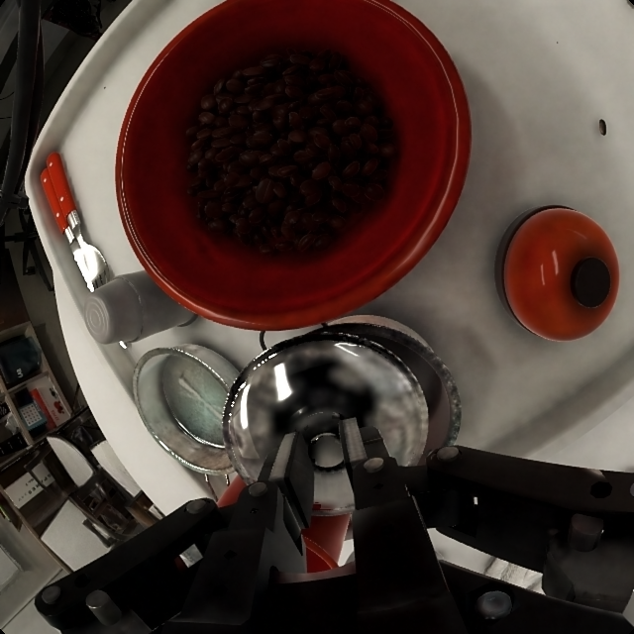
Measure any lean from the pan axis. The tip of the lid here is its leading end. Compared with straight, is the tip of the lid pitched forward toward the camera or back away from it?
The tip is pitched back away from the camera.

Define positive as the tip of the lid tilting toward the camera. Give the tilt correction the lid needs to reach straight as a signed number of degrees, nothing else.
14

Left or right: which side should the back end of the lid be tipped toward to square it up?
Left

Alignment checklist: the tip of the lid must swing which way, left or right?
right

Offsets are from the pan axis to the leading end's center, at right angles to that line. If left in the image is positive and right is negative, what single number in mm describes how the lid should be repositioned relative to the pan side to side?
-11.3 mm

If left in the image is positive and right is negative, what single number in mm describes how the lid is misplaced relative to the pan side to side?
+11.3 mm

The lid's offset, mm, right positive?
-11.3 mm
